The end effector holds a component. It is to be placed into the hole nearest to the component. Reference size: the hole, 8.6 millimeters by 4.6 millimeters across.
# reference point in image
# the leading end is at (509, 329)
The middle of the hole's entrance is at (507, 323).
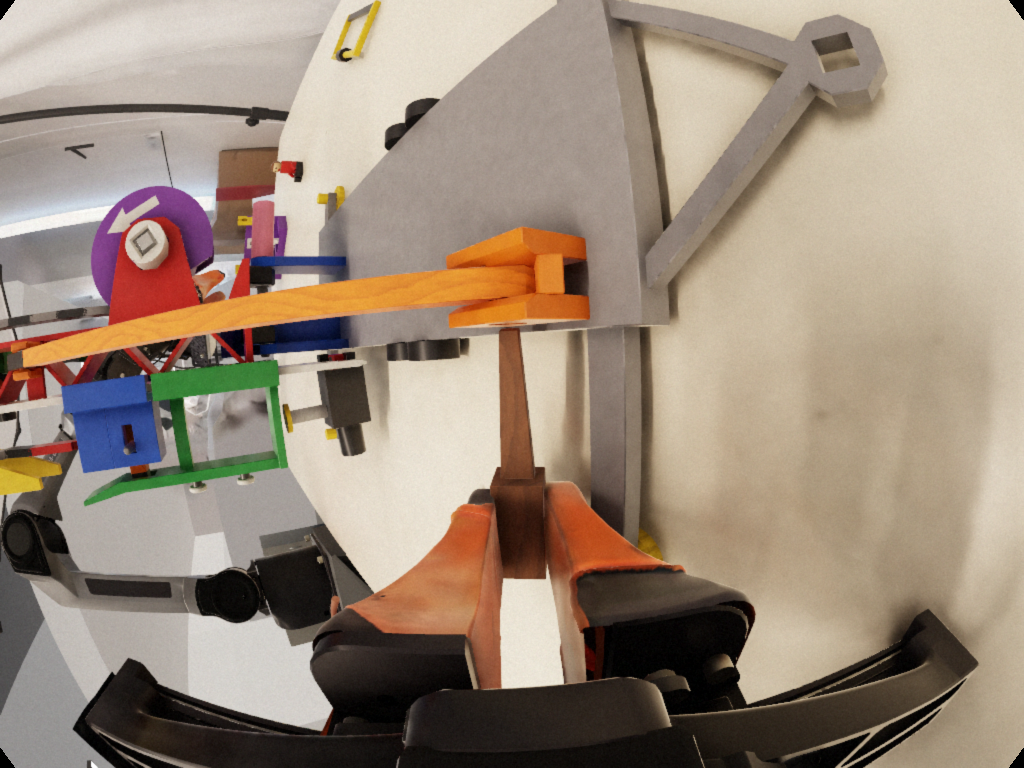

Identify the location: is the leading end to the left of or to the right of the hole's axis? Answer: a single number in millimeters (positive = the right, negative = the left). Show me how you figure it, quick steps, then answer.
Leading end at (509, 329), hole at (507, 323)
Gap along the axis ≈ 1.5 mm
Pushed straight in, it lands at (508, 323)
Its miss has a component of 1.4 px to the right
Scale that way ≈ 4.0 px/mm
Offset = 1.4 / 4.0 = 0.4 mm
Answer: 0.4

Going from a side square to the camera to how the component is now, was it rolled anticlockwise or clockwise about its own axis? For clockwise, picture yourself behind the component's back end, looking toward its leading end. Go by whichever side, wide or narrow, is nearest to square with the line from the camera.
anticlockwise

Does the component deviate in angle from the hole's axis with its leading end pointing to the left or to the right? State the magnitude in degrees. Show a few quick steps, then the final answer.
Leading end at (509, 329)
50 mm back along its center line: (520, 507)
If it were straight, that would be at (522, 520)
The difference has a component of 0.8 px to the left
At about 3.65 px/mm, that's 0.8 / 3.65 = 0.2 mm
Its back end leans asin(0.2 / 50) = 0° that way
Answer: 0°

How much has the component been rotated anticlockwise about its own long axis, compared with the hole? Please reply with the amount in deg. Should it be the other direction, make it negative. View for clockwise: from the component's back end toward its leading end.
7

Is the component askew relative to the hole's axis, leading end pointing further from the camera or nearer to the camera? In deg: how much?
9° nearer

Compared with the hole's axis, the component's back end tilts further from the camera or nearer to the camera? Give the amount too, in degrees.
9° further
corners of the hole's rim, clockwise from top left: (489, 324), (525, 322), (524, 322), (490, 325)
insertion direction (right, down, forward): [-0.07, -0.99, -0.09]
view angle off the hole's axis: 87°
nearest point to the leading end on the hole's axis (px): (507, 329)
